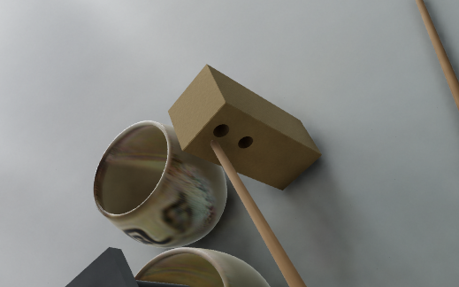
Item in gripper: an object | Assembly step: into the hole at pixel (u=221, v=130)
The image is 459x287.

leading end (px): (212, 141)
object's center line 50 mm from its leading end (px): (252, 209)
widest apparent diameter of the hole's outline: 17 px
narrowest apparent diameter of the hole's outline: 12 px
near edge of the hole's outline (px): (218, 125)
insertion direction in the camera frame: [-0.32, -0.74, 0.59]
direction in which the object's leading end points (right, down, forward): [-0.37, -0.65, 0.67]
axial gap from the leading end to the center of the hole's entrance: 2.1 mm
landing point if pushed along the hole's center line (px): (211, 138)
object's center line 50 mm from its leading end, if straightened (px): (247, 220)

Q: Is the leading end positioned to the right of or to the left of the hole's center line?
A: left

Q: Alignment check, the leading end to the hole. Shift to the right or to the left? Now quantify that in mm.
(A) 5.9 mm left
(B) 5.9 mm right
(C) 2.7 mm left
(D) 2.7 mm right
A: B

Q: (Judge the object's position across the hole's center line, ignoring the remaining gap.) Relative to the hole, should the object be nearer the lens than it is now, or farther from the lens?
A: Nearer

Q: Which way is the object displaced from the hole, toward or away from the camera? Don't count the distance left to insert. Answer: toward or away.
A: away

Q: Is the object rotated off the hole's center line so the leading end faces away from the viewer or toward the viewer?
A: away

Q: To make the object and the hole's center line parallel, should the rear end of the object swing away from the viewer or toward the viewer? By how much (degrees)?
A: away, 6.1°

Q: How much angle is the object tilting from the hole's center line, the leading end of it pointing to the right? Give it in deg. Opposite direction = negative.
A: -4.7
